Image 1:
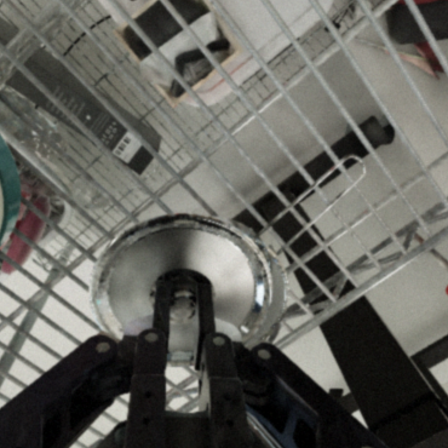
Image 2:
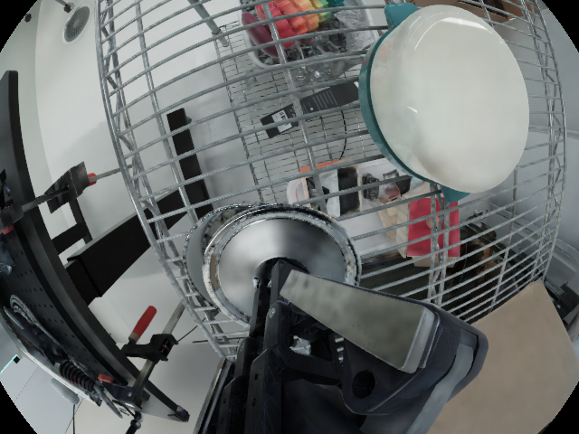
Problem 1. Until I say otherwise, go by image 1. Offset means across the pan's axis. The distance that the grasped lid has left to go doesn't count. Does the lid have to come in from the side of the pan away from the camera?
No
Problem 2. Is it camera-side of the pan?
Yes.
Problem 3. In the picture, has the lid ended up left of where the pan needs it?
Yes
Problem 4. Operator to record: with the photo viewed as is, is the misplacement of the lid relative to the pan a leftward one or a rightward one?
Leftward
